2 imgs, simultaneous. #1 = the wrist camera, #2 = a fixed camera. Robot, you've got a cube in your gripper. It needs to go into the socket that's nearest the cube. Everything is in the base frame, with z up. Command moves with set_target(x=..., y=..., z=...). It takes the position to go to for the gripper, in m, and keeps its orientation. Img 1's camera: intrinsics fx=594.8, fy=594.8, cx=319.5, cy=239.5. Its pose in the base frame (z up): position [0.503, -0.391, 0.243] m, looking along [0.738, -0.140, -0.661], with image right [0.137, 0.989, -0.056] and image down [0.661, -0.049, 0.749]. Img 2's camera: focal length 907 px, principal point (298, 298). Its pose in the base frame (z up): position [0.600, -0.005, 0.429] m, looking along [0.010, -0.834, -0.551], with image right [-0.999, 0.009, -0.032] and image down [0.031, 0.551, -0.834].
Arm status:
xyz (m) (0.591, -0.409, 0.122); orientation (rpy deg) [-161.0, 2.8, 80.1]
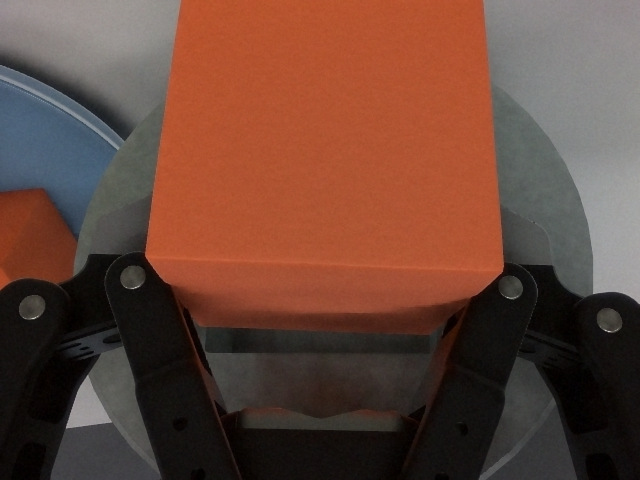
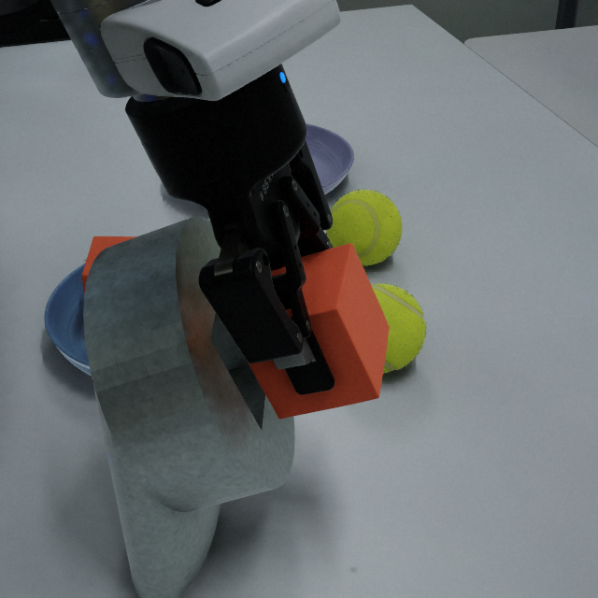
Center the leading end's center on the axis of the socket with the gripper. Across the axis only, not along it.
set_target(x=0.591, y=-0.410, z=0.122)
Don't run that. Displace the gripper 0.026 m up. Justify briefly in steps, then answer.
Now at (0.591, -0.409, 0.122)
Move by (0.000, 0.000, 0.026)
x: 0.591 + 0.000 = 0.591
y: -0.409 + 0.000 = -0.409
z: 0.122 + 0.026 = 0.148
=> set_target(x=0.591, y=-0.409, z=0.148)
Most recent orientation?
[-161.0, 2.8, 80.1]
